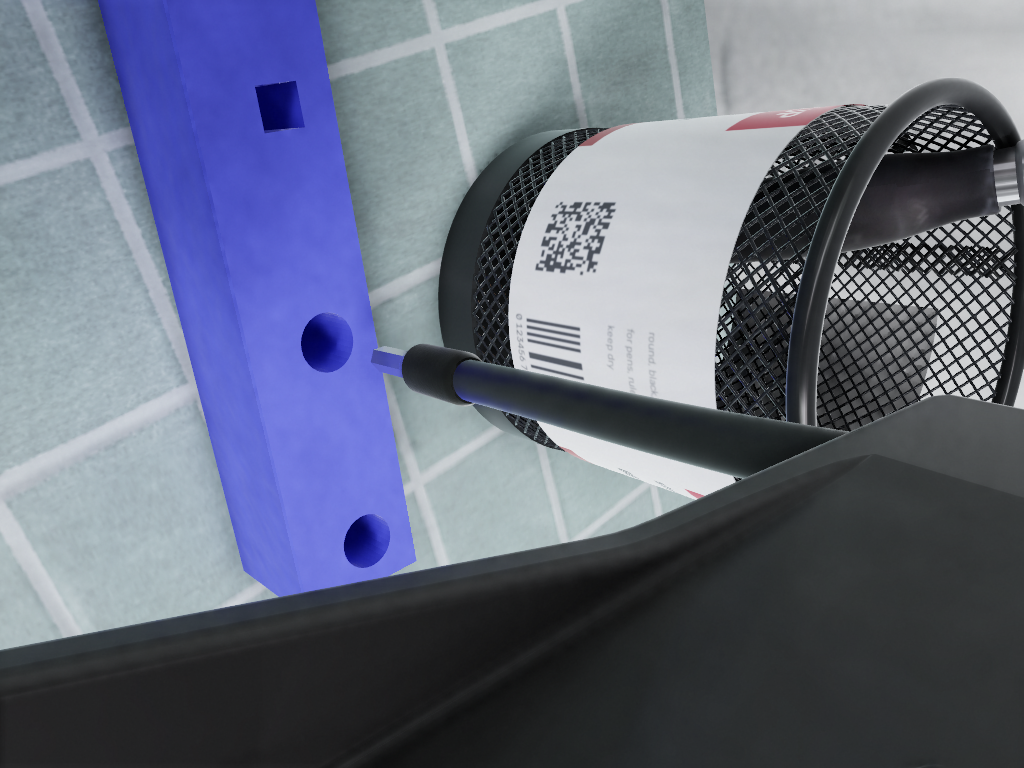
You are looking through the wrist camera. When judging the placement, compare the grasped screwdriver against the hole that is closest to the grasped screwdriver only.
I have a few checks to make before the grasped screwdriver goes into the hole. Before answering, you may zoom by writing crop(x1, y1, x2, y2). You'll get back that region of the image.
crop(240, 230, 520, 510)
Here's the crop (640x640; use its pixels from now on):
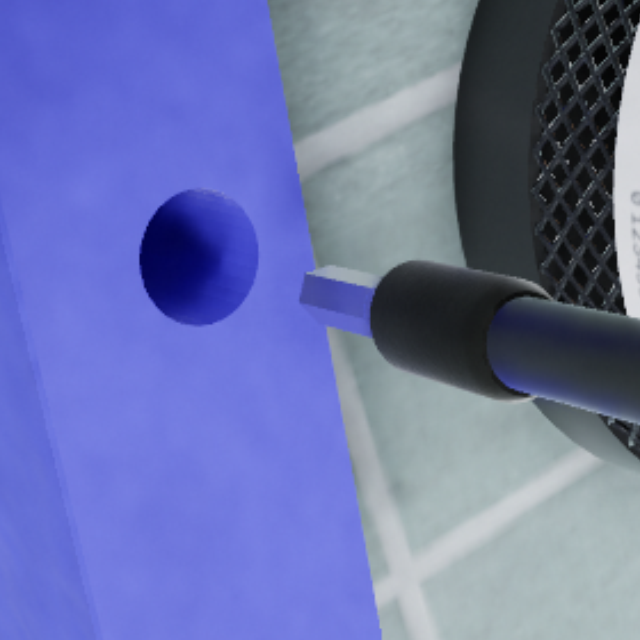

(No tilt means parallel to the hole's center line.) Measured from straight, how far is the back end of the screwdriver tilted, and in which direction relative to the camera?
10°, toward the camera

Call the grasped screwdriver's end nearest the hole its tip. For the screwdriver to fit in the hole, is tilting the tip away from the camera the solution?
No

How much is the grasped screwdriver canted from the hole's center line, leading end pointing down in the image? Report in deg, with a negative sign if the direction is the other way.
1

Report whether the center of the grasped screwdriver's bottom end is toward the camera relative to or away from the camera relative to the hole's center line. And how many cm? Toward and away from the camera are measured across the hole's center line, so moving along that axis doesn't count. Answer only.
Away, 0.51 cm

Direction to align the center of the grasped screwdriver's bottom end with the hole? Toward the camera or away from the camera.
Toward
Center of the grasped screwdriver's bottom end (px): (320, 293)
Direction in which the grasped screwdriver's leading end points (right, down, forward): [-0.54, -0.12, 0.83]
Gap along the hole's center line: 0.94 cm
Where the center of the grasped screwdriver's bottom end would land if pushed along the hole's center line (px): (254, 275)
